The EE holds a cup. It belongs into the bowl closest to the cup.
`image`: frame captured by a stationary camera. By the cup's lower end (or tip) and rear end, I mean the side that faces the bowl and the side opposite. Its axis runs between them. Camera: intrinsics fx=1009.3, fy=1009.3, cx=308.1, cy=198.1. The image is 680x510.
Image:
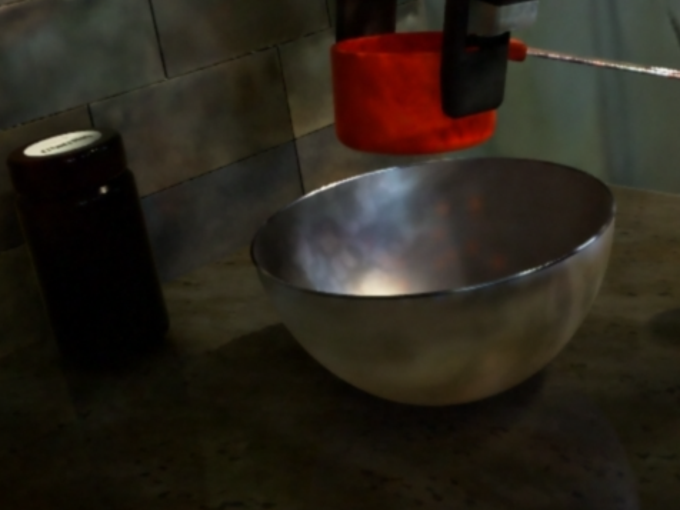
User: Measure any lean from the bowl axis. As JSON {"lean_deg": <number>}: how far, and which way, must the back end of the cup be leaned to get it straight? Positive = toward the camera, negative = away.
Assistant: {"lean_deg": 4}

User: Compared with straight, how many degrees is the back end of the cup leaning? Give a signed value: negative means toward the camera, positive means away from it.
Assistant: +4°

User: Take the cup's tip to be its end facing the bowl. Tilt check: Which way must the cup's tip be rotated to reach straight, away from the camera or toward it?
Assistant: The tip must be rotated 4° away from the camera.

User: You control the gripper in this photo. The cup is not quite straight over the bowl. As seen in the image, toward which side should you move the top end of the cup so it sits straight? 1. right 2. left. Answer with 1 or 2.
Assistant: 2

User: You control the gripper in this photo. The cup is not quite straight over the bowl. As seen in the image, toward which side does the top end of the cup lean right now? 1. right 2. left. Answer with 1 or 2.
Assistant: 1

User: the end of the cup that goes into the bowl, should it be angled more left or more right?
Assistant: right
